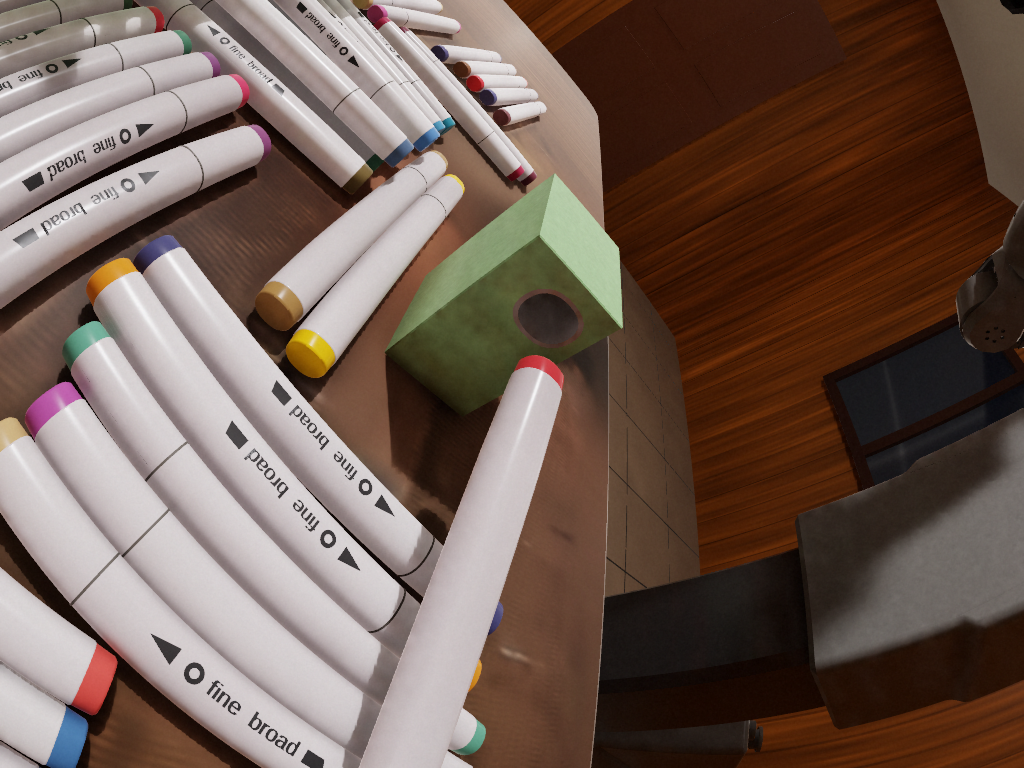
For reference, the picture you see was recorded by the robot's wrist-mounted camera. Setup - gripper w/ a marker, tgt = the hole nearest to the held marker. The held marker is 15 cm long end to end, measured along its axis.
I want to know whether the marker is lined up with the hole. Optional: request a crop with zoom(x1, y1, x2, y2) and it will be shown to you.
zoom(330, 260, 640, 570)
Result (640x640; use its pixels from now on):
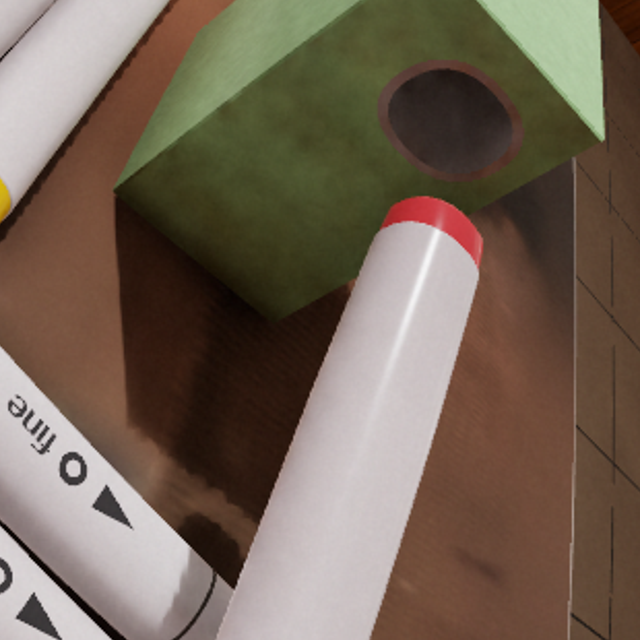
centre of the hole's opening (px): (450, 123)
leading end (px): (436, 228)
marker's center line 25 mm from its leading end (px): (385, 378)
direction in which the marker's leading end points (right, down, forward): [0.29, -0.77, 0.57]
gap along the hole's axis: 18.4 mm
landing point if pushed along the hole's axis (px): (449, 148)

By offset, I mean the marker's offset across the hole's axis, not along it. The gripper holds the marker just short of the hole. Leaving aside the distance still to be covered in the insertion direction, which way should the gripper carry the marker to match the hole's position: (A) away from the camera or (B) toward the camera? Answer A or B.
B

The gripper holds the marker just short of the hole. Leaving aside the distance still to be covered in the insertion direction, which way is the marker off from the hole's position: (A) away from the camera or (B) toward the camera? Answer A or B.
A

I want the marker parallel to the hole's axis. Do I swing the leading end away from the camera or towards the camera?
away

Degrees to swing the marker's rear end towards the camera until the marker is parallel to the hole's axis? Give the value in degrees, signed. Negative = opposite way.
10

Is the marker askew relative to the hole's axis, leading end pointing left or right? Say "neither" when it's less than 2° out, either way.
right

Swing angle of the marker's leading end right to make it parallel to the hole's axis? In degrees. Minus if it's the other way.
-7
